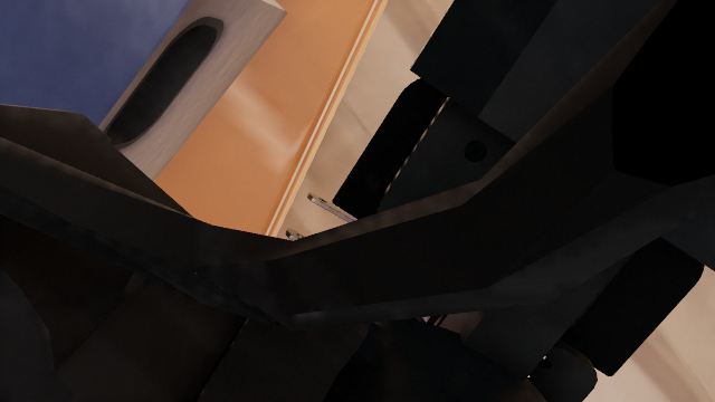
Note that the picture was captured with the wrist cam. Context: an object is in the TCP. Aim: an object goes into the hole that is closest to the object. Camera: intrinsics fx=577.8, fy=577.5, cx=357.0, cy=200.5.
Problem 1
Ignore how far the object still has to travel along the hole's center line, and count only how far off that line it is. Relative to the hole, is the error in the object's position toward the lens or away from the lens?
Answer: Toward the lens
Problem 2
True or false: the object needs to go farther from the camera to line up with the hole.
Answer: True
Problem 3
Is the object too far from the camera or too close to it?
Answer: Too close to the camera, by 1.7 mm.
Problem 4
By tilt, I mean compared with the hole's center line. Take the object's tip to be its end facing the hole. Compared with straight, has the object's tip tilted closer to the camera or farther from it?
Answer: Closer to the camera.
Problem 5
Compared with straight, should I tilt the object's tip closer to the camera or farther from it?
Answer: Farther from the camera.
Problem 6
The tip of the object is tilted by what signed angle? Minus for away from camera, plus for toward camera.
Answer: +6°
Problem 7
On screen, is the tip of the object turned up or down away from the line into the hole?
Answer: down
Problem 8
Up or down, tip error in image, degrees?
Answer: Down 12°
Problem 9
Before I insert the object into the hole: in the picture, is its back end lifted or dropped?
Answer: Lifted
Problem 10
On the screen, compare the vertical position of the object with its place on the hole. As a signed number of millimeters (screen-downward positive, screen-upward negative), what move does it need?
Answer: -2.0 mm
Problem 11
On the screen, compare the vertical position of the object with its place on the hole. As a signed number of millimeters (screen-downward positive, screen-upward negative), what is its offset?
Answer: +2.0 mm
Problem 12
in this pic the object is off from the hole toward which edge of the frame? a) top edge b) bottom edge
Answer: b
